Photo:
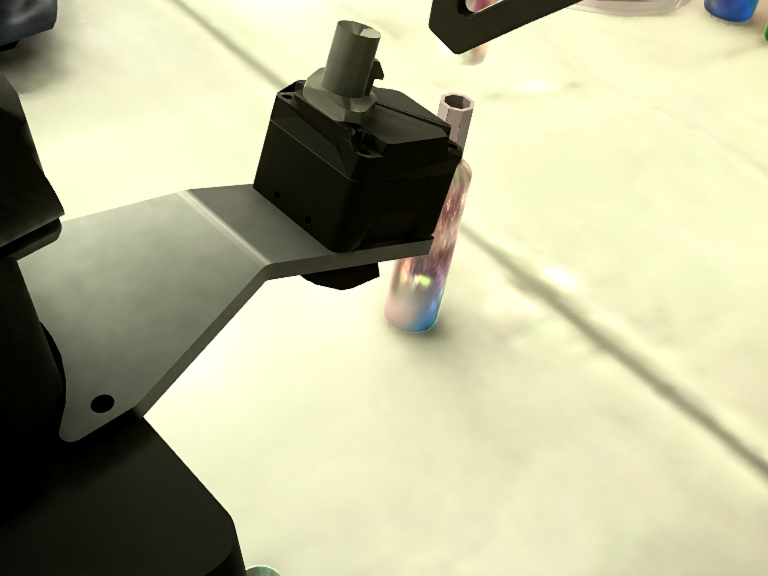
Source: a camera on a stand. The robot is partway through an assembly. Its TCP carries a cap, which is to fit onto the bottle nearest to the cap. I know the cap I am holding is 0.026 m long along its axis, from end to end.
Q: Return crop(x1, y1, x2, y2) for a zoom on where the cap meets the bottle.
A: crop(370, 0, 550, 180)
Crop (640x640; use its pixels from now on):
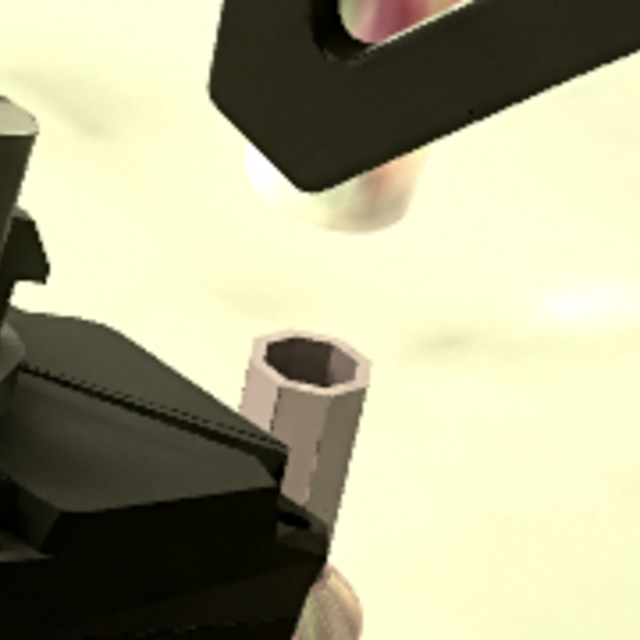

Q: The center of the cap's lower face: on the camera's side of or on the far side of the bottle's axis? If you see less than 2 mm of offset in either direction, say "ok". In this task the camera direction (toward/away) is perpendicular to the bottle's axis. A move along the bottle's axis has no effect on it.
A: Far side

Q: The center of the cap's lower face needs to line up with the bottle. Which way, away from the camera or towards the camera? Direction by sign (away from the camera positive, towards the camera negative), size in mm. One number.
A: -5.2

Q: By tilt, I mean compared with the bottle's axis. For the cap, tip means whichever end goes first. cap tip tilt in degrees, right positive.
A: -7

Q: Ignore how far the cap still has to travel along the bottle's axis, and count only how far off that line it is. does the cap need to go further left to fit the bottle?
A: no

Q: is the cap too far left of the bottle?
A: yes

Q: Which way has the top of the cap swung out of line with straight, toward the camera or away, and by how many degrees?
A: Toward the camera, 2°

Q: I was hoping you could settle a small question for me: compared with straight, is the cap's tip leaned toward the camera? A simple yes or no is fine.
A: No

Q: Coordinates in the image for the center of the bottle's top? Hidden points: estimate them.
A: (311, 361)

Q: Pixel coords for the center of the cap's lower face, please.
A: (324, 190)

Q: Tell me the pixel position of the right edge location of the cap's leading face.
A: (406, 217)

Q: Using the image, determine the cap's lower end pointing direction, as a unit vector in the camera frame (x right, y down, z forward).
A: [-0.27, 0.71, 0.65]

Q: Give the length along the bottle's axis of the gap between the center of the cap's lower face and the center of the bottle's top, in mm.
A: 15.7

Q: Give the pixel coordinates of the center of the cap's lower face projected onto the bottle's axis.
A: (342, 219)

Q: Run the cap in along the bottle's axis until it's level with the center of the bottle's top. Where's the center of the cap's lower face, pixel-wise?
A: (293, 331)

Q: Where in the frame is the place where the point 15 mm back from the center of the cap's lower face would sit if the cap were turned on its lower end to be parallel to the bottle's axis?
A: (355, 48)
